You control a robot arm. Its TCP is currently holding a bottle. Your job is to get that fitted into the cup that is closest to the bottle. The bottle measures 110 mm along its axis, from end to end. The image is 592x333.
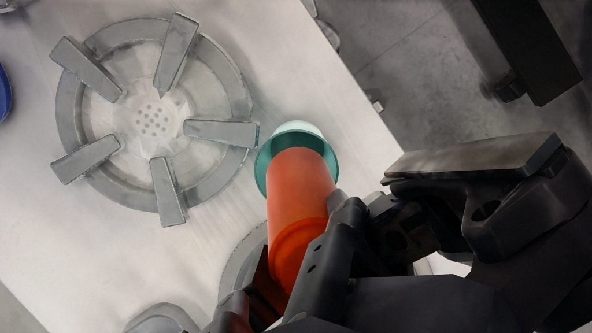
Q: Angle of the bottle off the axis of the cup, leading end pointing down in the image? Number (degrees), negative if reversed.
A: -6.9
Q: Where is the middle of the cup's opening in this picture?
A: [296, 171]
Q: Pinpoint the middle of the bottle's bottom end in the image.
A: [297, 176]
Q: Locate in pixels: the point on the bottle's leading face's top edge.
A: [297, 145]
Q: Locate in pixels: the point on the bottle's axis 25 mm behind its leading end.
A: [301, 195]
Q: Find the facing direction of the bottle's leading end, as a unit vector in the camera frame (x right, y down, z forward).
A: [-0.08, -0.35, 0.93]
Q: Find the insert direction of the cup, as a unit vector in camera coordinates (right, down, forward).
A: [0.01, -0.23, 0.97]
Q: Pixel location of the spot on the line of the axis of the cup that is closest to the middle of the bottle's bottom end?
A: [296, 176]
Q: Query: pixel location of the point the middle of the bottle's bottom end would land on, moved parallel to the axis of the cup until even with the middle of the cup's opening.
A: [297, 171]
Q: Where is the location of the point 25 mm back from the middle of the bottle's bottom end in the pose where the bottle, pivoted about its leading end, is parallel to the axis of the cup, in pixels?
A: [297, 189]
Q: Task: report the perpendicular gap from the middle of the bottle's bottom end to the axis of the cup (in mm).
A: 0.9
